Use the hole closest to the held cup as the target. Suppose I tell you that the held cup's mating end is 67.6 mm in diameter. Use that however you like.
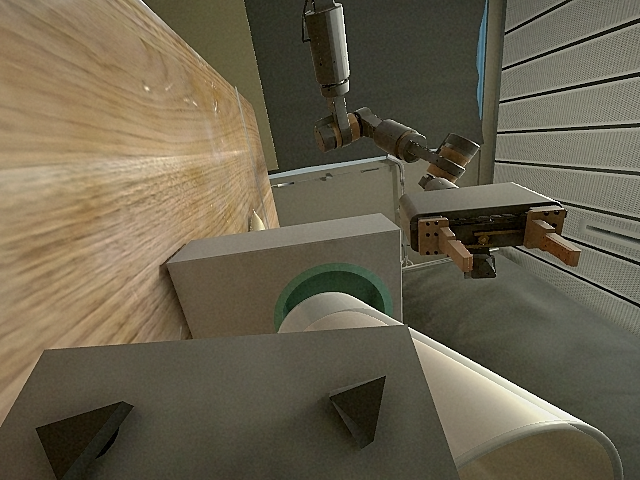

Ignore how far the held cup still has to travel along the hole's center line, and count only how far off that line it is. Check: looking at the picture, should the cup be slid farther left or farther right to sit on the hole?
Farther right

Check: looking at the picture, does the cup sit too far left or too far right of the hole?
Too far left

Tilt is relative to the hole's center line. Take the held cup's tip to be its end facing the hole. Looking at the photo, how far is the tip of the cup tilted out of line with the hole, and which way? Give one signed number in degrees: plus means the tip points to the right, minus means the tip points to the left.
-13°

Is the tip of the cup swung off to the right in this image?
No.

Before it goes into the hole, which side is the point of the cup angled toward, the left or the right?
It's angled toward the left.

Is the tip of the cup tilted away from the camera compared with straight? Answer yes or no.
yes

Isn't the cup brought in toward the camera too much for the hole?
Yes

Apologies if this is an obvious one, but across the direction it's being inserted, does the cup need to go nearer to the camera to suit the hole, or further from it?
further

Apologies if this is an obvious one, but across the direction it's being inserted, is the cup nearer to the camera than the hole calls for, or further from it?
nearer
